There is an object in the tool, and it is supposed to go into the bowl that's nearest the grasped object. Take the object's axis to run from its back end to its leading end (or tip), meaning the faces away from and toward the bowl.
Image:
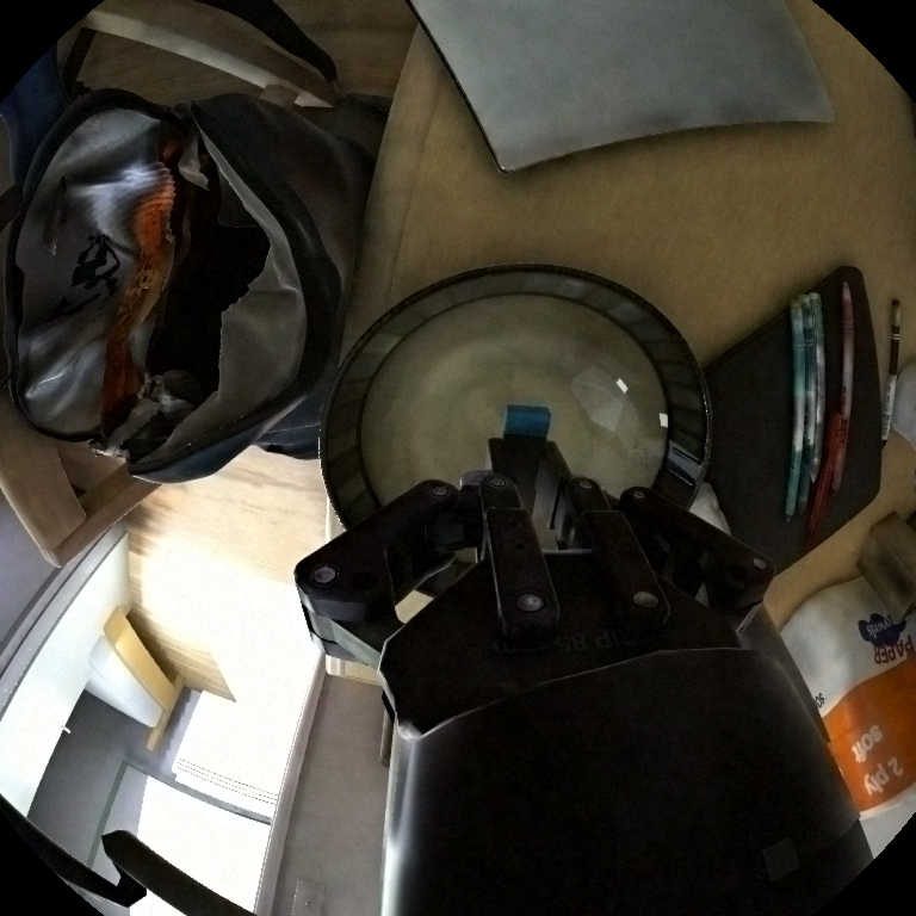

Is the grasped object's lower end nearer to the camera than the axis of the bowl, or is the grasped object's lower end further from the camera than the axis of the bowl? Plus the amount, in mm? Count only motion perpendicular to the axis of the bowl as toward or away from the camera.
Nearer, 8.5 mm
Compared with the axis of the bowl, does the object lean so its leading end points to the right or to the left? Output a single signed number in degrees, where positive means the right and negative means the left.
-1
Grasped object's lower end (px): [516, 477]
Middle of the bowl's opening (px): [523, 483]
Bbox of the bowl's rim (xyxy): [325, 274, 706, 607]
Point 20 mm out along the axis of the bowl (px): [528, 509]
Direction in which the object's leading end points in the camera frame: [0.03, -0.51, 0.86]
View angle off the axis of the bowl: 36°
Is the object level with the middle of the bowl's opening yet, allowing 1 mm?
No
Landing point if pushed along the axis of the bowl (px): [515, 469]
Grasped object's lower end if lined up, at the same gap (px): [525, 491]
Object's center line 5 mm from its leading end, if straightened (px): [517, 483]
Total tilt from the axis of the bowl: 1°
